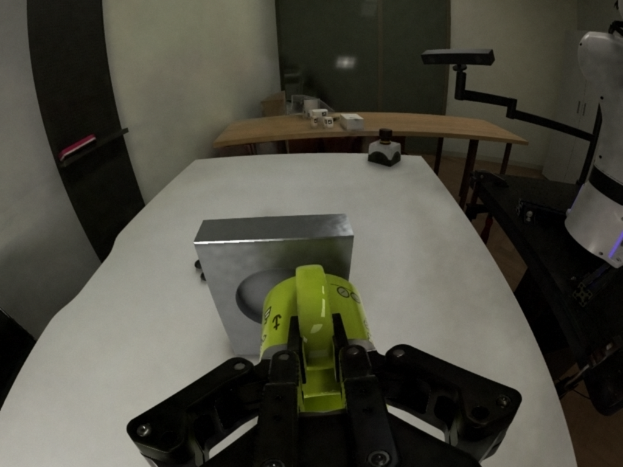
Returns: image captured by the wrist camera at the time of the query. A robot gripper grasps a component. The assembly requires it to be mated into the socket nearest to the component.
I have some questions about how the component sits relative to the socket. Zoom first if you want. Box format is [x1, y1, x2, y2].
[150, 177, 440, 467]
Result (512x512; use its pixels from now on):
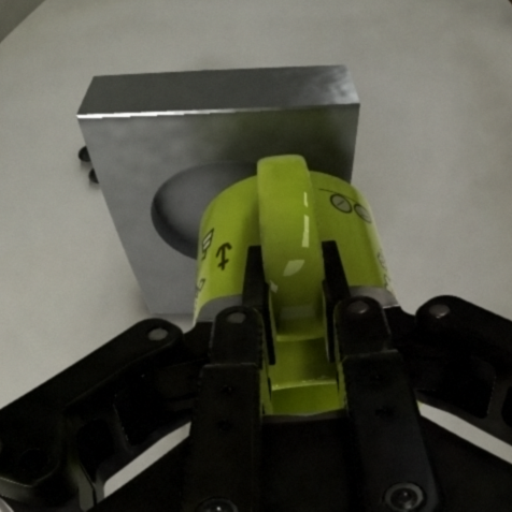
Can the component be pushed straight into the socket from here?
Not yet. Move the component 27.3 mm left and 11.0 mm to the far side. Then slide it straight in.
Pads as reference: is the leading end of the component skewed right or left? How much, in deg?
left, 2°
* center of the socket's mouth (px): (231, 219)
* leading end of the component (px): (286, 232)
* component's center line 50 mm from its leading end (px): (296, 322)
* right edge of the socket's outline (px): (312, 216)
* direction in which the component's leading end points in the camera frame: [-0.08, -0.56, 0.83]
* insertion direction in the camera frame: [-0.07, -0.58, 0.81]
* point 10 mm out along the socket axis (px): (231, 234)
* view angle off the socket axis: 50°
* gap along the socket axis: 18.8 mm
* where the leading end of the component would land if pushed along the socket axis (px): (284, 203)
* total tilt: 1°
